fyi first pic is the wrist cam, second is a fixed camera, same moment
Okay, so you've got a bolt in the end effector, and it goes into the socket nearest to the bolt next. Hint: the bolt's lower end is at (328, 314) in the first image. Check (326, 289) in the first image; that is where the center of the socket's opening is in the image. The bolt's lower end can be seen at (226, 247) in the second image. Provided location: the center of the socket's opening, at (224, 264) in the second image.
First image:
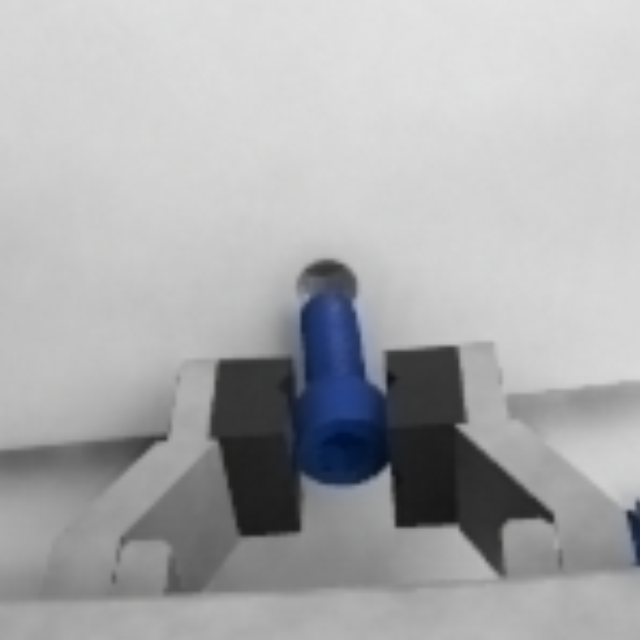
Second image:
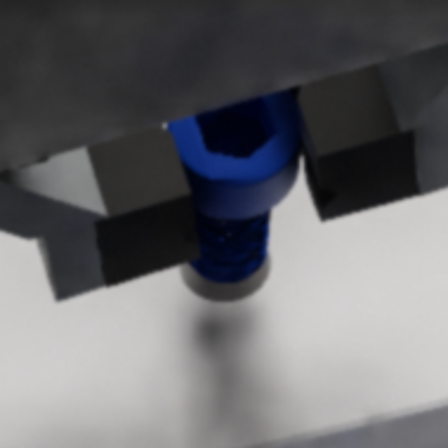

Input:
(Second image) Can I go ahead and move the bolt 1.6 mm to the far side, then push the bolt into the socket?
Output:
Not yet. Tilt the bolt's rear end 3° left and 12° to the far side, pivoting on its leading end. Then make that move, and slide it straight in.
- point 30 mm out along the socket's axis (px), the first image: (340, 394)
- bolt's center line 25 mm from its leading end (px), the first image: (343, 437)
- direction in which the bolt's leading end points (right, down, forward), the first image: [-0.10, -0.65, 0.75]
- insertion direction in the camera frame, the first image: [-0.09, -0.48, 0.87]
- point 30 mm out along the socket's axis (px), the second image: (216, 78)
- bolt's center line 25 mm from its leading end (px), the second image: (234, 137)
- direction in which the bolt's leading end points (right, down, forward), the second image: [-0.05, 0.37, 0.93]
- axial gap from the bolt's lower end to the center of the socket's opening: 4.9 mm
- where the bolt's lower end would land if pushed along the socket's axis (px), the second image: (227, 277)
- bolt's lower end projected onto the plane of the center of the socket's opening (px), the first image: (326, 299)
